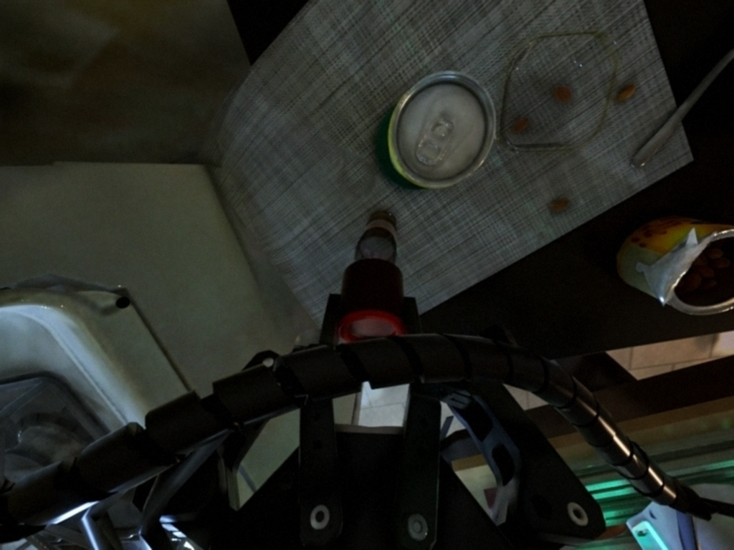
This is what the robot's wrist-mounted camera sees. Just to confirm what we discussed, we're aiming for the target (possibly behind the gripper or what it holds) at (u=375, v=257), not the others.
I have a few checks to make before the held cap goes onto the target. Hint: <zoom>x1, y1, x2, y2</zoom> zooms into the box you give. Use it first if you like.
<zoom>300, 200, 450, 350</zoom>
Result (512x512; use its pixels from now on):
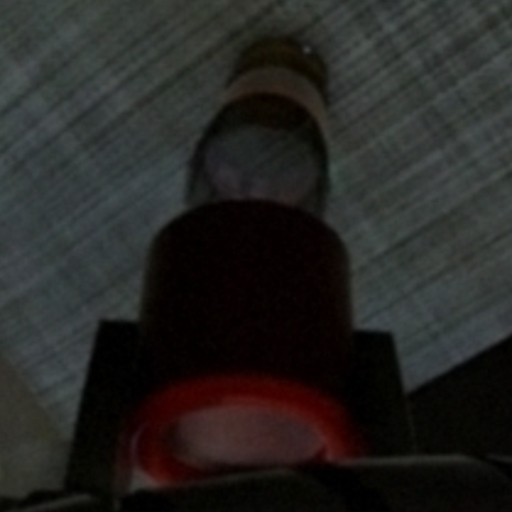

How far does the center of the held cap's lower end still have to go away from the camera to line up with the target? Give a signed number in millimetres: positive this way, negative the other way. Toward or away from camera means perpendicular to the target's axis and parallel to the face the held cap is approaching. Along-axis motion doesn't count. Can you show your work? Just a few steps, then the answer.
Leading end at (247, 272), target at (256, 196)
Gap along the axis ≈ 38.3 mm
Pushed straight on, it lands at (258, 205)
Its miss has a component of 9.4 px away from the camera
Scale that way ≈ 4.22 px/mm
Offset = 9.4 / 4.22 = 2.2 mm
Answer: -2.2

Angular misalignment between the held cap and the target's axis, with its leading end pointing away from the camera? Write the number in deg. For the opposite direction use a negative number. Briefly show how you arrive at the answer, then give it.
If it were straight, the held cap would be seen about 23° from end-on
It's seen about 49° from end-on
Its rear end leans 49 - 23 = 26° away from the camera, so its leading end points towards the camera
Answer: -26
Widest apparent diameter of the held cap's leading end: 207 px
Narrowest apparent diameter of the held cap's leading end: 137 px
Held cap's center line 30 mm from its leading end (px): (245, 409)
